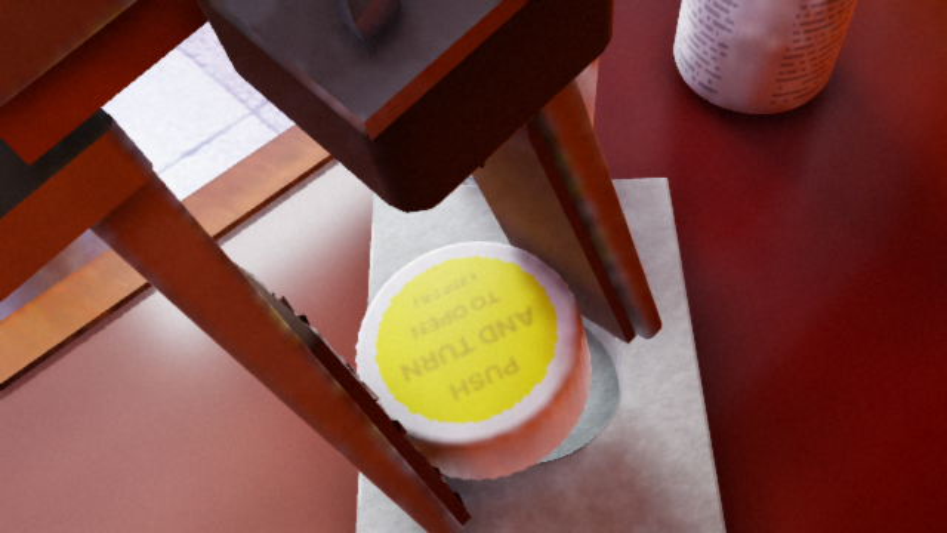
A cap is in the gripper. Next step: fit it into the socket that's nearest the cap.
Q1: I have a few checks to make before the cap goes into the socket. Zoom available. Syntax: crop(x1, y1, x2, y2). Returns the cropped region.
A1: crop(270, 3, 800, 533)
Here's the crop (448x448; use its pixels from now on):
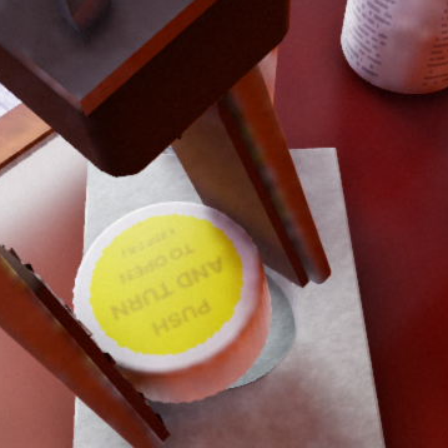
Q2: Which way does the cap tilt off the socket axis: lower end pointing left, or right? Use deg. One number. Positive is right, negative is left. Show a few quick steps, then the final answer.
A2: Lower end at [180, 314]
10 mm back along its center line: [170, 293]
If it were straight, that would be at [178, 290]
The difference has a component of 8.4 px left
At about 5.14 px/mm, that's 8.4 / 5.14 = 1.6 mm
Its rear end leans asin(1.6 / 10) = 9° that way, so its lower end points right
Answer: 9
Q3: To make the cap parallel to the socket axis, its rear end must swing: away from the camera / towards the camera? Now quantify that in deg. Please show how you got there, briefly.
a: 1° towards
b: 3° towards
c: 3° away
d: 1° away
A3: Lower end at [180, 314]
10 mm back along its center line: [170, 293]
If it were straight, that would be at [178, 290]
The difference has a component of 2.2 px towards the camera
At about 4.5 px/mm, that's 2.2 / 4.5 = 0.5 mm
Its rear end leans asin(0.5 / 10) = 3° that way, so its lower end points away from the camera
Answer: c
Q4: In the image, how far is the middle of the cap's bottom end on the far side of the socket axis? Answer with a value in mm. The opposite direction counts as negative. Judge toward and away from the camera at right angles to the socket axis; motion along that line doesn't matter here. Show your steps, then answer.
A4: Lower end at [180, 314], socket at [211, 308]
Gap along the axis ≈ 17.4 mm
Pushed straight in, it lands at [182, 351]
Its miss has a component of 42.8 px towards the camera
Scale that way ≈ 3.99 px/mm
Offset = 42.8 / 3.99 = 10.7 mm
Answer: -10.7
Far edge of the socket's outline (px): [207, 235]
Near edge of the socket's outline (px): [214, 390]
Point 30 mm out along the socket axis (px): [210, 235]
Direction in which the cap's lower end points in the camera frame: [0.20, 0.51, 0.84]
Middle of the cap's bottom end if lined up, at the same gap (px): [210, 268]
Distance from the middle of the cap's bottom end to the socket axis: 12.6 mm
